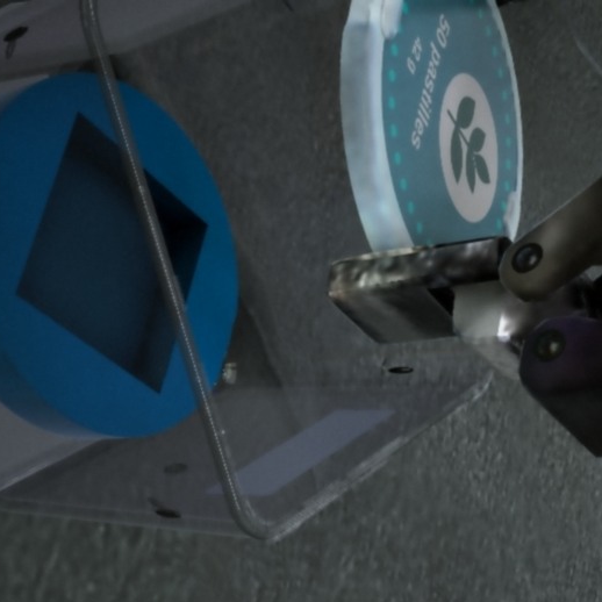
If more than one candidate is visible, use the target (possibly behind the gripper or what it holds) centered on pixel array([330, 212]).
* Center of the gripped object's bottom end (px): (432, 126)
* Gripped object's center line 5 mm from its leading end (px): (454, 124)
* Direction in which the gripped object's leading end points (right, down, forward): [-0.92, 0.00, 0.38]
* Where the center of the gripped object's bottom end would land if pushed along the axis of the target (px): (382, 137)
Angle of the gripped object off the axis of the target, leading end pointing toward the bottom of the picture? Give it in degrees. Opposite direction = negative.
-6
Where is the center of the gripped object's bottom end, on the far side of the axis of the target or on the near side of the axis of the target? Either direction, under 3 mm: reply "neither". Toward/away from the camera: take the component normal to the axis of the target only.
Far side
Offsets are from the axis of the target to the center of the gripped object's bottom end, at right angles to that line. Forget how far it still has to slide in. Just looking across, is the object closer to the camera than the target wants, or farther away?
farther away
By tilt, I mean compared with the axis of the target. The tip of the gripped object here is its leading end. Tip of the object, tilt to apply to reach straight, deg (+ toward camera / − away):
-5°
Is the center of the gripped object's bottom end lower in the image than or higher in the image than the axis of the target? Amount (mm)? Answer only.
Higher, 12.4 mm
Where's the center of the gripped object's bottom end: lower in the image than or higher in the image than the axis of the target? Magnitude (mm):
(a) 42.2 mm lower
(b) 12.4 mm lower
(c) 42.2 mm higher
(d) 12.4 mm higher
d
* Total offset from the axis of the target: 27.3 mm
